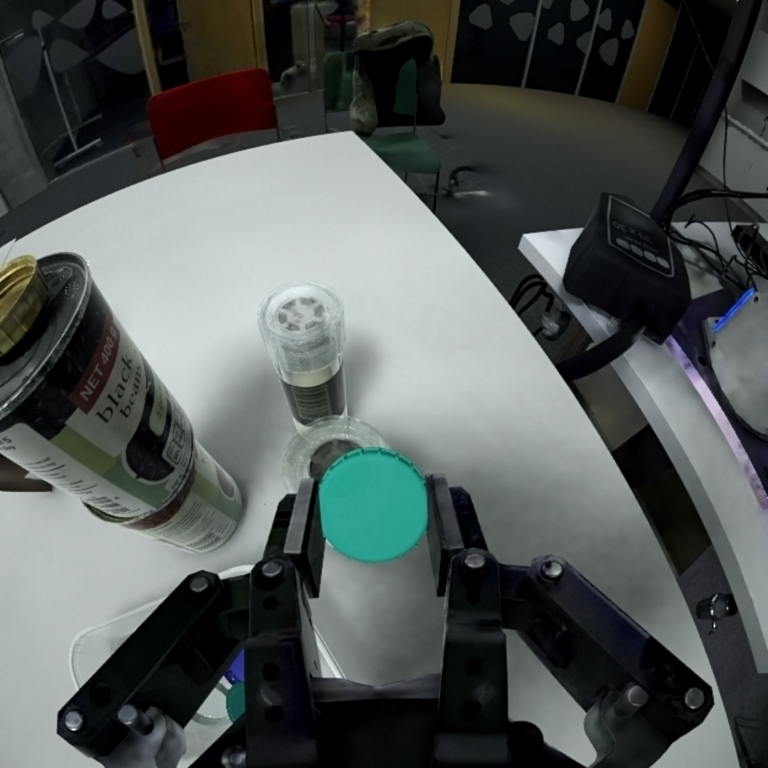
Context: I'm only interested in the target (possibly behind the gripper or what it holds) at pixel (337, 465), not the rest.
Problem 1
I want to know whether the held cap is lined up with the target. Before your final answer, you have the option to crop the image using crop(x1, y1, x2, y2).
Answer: crop(240, 360, 560, 680)
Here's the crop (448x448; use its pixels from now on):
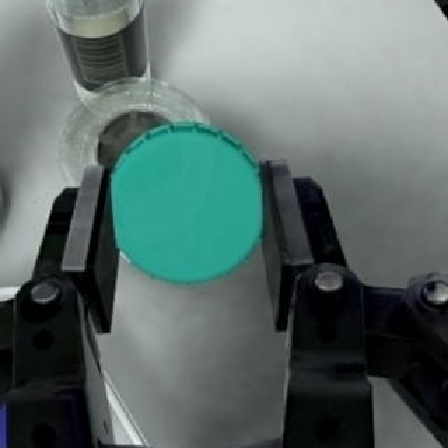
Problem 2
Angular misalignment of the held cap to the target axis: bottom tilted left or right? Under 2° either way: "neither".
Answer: Right
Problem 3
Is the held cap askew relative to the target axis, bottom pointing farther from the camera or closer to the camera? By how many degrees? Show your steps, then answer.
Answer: Bottom at (186, 200)
10 mm back along its center line: (186, 210)
If it were straight, that would be at (187, 190)
The difference has a component of 18.5 px closer to the camera
At about 4.02 px/mm, that's 18.5 / 4.02 = 4.6 mm
Its back end leans asin(4.6 / 10) = 27° that way, so its bottom points farther from the camera
Final answer: Farther, 27°
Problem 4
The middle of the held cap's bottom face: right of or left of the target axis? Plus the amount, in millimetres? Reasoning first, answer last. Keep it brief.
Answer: Bottom at (186, 200), target at (135, 147)
Gap along the axis ≈ 12.7 mm
Pushed straight on, it lands at (186, 211)
Its miss has a component of 43.5 px right
Scale that way ≈ 3.52 px/mm
Offset = 43.5 / 3.52 = 12.4 mm
Final answer: Right, 12.4 mm
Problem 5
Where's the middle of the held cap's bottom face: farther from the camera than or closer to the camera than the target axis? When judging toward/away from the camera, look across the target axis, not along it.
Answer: Closer
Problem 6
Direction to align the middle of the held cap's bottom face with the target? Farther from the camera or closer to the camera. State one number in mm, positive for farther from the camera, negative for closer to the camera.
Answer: 20.4
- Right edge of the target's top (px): (216, 139)
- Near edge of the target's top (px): (142, 227)
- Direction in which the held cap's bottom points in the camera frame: [-0.01, 0.08, 1.00]
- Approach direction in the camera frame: [-0.04, 0.53, 0.85]
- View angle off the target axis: 20°
